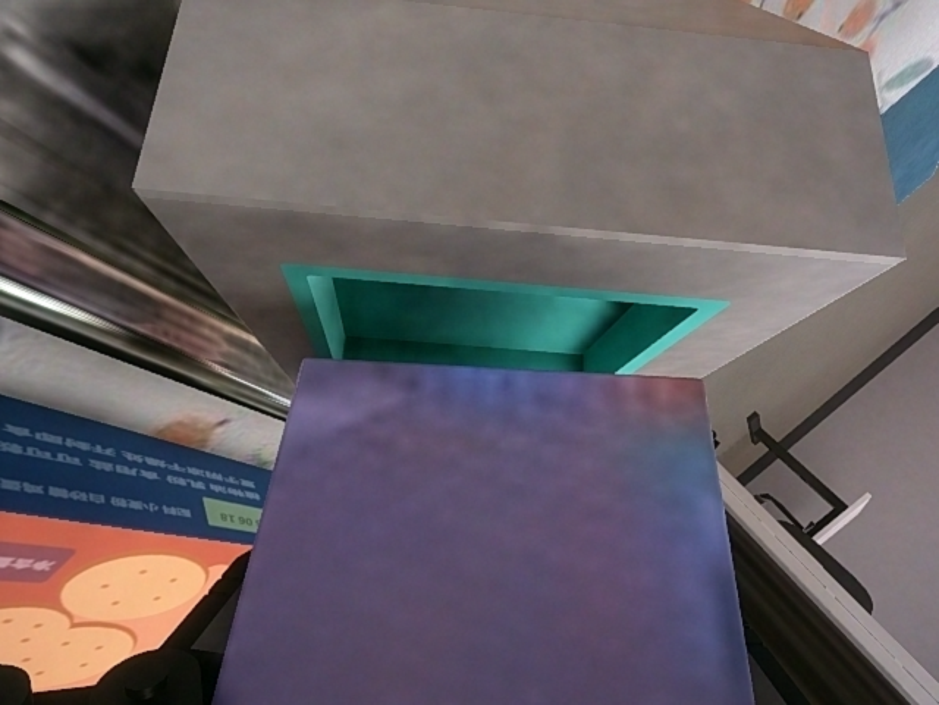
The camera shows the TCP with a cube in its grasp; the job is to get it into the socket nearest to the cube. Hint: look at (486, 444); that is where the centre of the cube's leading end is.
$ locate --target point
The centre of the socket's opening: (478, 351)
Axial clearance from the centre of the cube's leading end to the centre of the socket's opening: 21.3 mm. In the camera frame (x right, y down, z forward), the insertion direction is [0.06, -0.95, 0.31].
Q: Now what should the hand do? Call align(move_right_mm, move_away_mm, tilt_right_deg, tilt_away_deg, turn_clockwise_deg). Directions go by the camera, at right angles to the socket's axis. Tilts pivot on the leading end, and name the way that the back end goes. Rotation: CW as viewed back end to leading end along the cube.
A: align(-2.8, 0.3, 0, 14, 5)
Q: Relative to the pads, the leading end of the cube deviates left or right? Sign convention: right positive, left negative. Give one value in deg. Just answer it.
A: -1
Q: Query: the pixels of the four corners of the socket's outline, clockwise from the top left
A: (286, 273), (699, 308), (592, 398), (340, 379)
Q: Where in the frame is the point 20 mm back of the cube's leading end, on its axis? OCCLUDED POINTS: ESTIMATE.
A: (481, 536)
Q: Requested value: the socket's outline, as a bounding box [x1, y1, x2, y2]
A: [286, 273, 699, 398]
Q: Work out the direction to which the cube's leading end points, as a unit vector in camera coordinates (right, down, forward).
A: [0.06, -0.85, 0.52]
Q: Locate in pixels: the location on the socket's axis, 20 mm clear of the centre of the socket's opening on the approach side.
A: (473, 438)
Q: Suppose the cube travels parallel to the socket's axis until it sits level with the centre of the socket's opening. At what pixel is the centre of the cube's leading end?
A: (490, 351)
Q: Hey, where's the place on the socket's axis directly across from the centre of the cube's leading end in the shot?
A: (473, 443)
